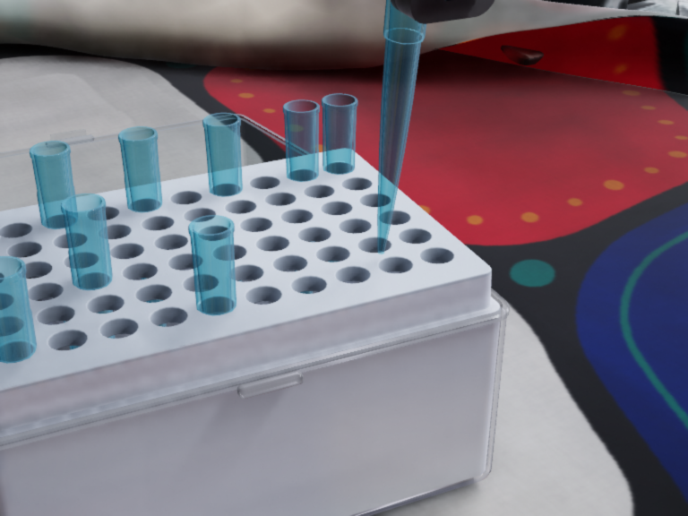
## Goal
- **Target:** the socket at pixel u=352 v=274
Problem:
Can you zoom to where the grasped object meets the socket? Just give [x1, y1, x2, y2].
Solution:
[260, 130, 450, 320]
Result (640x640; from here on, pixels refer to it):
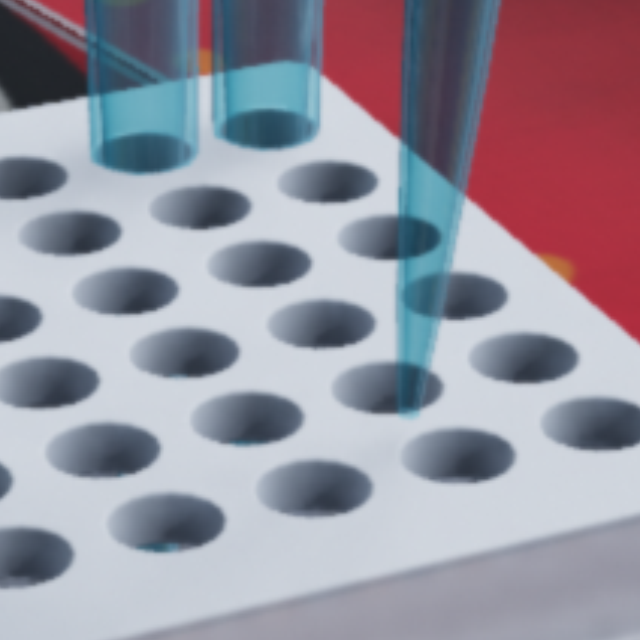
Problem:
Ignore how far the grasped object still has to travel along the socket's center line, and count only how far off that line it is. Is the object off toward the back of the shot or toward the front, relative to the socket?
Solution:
Toward the back
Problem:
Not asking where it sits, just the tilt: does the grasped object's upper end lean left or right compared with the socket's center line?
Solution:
Right
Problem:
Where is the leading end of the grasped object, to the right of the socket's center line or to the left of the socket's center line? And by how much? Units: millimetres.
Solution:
Right, 6.3 mm
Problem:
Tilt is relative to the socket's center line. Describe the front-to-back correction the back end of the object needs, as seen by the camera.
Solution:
Leaning away from the camera
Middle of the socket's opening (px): [312, 487]
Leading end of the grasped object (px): [408, 413]
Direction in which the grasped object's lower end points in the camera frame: [-0.07, 0.83, 0.55]
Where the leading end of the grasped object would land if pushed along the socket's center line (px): [408, 434]
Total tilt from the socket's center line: 6°
